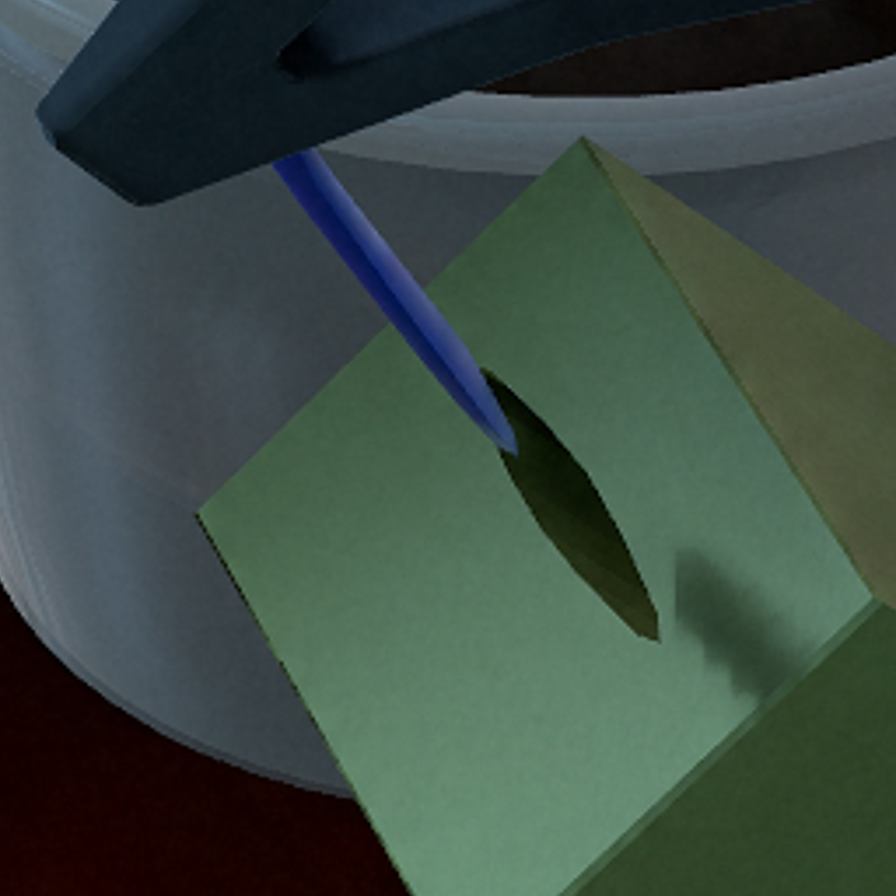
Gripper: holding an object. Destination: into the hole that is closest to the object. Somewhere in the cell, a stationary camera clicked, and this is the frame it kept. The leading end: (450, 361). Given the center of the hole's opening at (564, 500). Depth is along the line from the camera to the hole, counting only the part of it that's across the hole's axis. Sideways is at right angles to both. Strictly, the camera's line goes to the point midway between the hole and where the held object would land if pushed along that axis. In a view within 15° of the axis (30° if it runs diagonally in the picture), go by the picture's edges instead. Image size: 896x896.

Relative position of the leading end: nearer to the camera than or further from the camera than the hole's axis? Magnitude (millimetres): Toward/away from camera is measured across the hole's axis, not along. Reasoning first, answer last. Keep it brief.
Leading end at (450, 361), hole at (564, 500)
Gap along the axis ≈ 25.2 mm
Pushed straight in, it lands at (647, 486)
Its miss has a component of 62.3 px nearer to the camera
Scale that way ≈ 9.13 px/mm
Offset = 62.3 / 9.13 = 6.8 mm
So: 6.8 mm nearer
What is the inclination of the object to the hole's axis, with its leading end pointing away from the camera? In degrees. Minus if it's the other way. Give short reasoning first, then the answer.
Leading end at (450, 361)
30 mm back along its center line: (334, 198)
If it were straight, that would be at (203, 203)
The difference has a component of 87.4 px nearer to the camera
At about 9.25 px/mm, that's 87.4 / 9.25 = 9.4 mm
Its tail end leans asin(9.4 / 30) = 18° that way, so its leading end points further from the camera
So: +18
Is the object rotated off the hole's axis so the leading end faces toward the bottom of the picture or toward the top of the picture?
down
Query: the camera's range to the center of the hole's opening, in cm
71.0 cm
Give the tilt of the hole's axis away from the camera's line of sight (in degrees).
45
